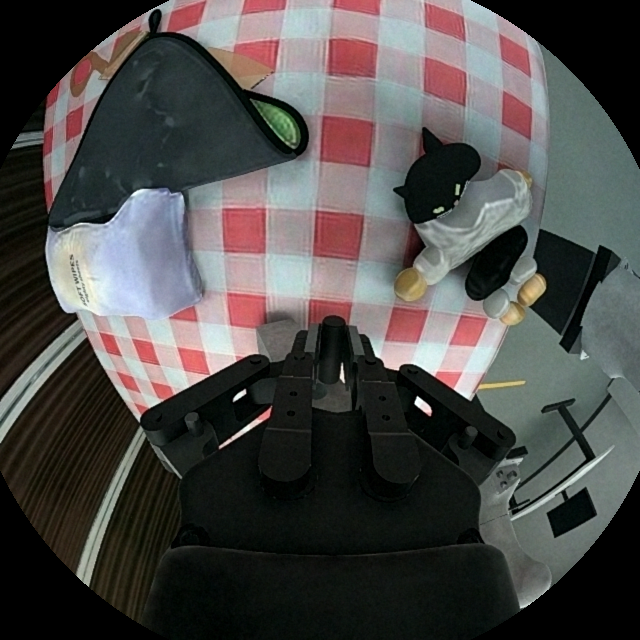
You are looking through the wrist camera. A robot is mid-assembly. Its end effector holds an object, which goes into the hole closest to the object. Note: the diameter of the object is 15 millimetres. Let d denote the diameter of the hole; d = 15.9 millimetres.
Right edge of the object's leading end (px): [340, 377]
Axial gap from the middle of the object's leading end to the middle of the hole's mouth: 11.2 mm
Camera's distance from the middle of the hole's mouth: 16.7 cm

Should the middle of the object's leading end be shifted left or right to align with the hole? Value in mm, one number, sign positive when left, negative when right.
7.9

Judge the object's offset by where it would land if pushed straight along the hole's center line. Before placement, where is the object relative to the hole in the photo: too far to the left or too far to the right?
It's too far to the right.
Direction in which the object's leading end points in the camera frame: [-0.05, 0.86, 0.50]
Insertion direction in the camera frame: [-0.05, 0.85, 0.52]
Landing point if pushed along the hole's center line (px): [327, 388]

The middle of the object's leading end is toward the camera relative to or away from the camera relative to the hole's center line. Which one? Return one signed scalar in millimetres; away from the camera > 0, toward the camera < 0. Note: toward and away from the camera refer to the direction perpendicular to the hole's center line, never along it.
3.2

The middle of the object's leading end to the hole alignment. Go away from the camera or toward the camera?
Toward
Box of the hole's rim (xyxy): [304, 382, 327, 399]

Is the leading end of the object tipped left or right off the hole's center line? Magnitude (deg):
0°
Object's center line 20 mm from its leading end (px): [331, 352]
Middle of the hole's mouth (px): [315, 390]

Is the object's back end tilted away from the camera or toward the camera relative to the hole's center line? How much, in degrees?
1° away
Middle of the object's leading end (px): [328, 376]
